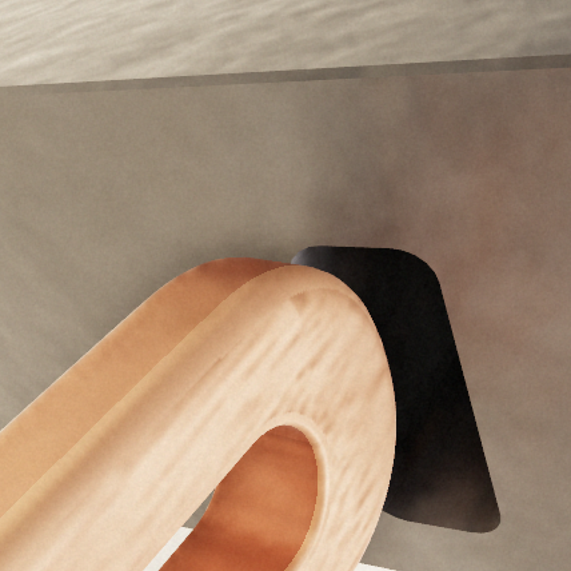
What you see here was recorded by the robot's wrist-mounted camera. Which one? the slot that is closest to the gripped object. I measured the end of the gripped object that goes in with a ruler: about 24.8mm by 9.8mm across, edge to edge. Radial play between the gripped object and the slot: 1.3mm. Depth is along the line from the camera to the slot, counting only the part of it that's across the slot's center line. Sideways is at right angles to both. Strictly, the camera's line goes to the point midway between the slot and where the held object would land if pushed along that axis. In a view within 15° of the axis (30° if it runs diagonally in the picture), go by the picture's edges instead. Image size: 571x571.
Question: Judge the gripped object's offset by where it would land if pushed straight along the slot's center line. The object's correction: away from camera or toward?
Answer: Away from the camera.
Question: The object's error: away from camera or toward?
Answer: Toward the camera.
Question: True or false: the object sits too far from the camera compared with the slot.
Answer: False
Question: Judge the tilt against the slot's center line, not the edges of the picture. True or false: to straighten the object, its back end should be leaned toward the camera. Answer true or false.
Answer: true
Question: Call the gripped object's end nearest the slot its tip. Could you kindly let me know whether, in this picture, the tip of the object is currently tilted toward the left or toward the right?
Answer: The tip is tilted toward the right.
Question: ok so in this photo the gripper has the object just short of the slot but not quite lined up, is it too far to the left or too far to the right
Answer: too far to the left
